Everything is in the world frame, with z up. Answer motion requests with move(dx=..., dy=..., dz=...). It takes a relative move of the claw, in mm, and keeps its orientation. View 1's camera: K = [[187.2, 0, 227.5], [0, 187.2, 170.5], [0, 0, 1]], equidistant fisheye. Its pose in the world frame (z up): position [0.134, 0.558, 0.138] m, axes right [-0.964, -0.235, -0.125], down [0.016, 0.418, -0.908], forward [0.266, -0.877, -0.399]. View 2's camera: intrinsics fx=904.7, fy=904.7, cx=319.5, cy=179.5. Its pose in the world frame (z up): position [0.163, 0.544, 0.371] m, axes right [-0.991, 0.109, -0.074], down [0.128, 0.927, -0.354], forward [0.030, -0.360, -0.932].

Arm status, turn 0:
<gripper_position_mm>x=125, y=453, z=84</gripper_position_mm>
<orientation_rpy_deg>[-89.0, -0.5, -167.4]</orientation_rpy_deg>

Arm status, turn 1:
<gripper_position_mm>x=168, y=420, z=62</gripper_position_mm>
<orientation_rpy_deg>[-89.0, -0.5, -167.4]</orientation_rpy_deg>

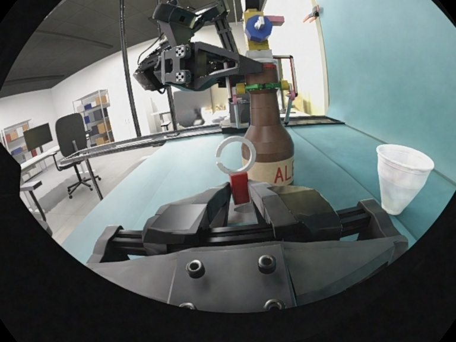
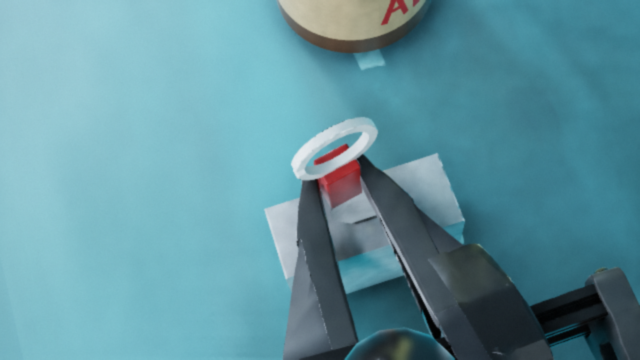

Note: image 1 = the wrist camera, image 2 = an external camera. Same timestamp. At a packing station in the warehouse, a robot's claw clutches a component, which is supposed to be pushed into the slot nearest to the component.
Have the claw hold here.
move(dx=0, dy=0, dz=0)
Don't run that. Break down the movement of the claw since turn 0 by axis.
x=43, y=-33, z=-22
